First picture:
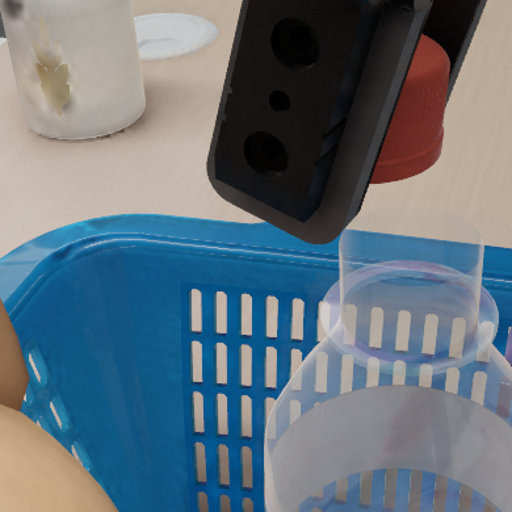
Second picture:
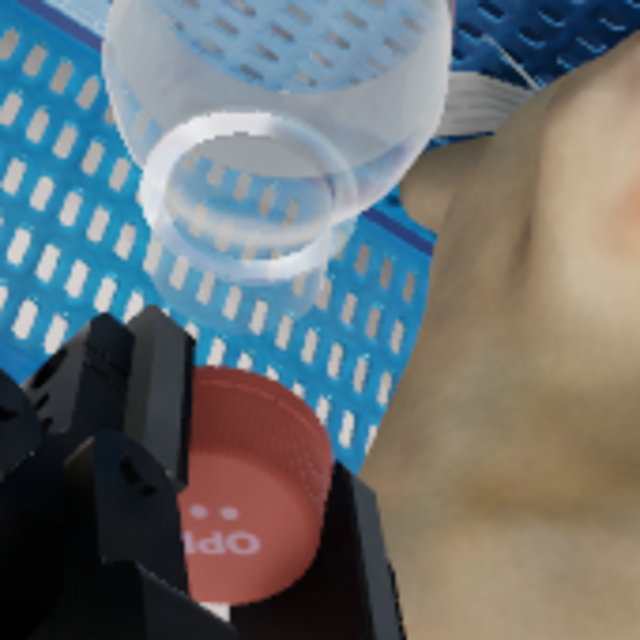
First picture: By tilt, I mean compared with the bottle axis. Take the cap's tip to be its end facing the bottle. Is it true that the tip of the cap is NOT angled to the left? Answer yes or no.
no
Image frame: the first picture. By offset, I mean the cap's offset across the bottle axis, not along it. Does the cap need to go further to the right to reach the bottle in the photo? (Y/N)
Y
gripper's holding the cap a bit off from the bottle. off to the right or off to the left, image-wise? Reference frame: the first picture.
to the left
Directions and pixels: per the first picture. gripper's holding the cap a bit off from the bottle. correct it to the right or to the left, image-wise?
to the right
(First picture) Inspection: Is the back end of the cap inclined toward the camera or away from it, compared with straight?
The back end is inclined 3° away from the camera.
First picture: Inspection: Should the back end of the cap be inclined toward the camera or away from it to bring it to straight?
The back end should be inclined 3° toward the camera.
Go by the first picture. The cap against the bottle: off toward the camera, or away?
toward the camera
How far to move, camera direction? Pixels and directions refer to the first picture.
6 mm away from the camera.
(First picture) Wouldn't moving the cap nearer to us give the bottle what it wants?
No
